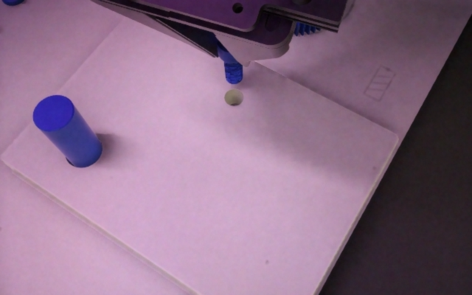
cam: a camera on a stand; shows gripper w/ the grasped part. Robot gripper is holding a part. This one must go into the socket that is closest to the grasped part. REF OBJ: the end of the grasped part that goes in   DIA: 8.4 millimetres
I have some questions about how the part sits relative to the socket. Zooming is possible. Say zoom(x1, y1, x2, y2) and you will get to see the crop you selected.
zoom(190, 20, 290, 120)
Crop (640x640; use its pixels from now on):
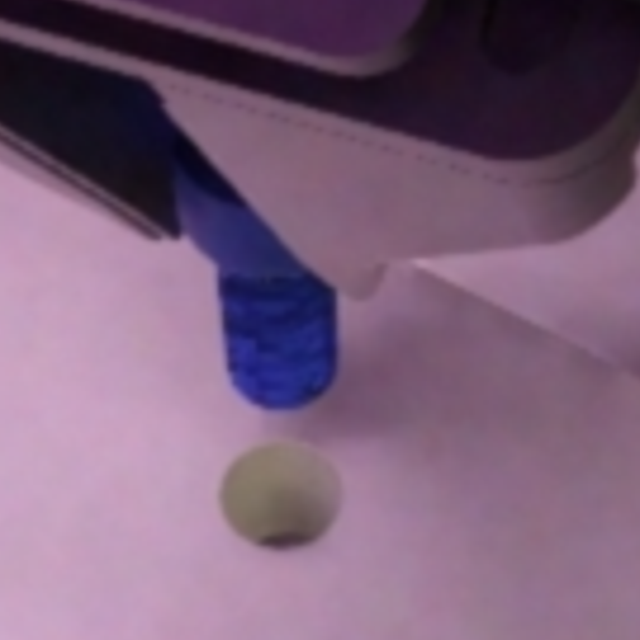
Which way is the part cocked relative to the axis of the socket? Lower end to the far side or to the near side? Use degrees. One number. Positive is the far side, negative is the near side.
0
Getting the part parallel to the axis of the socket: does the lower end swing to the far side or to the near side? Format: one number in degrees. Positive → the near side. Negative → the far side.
0
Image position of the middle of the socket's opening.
[282, 493]
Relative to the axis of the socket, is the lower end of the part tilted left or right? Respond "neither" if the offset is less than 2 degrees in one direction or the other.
neither
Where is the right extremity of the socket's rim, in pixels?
[343, 489]
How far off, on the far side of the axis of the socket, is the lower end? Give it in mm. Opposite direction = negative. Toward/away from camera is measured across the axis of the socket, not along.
9.0
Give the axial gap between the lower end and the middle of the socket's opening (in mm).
3.7
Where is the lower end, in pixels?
[282, 362]
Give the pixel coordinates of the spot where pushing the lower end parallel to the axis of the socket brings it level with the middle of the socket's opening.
[284, 389]
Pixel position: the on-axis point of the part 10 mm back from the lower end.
[277, 286]
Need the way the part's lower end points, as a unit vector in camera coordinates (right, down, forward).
[0.03, 0.40, 0.91]
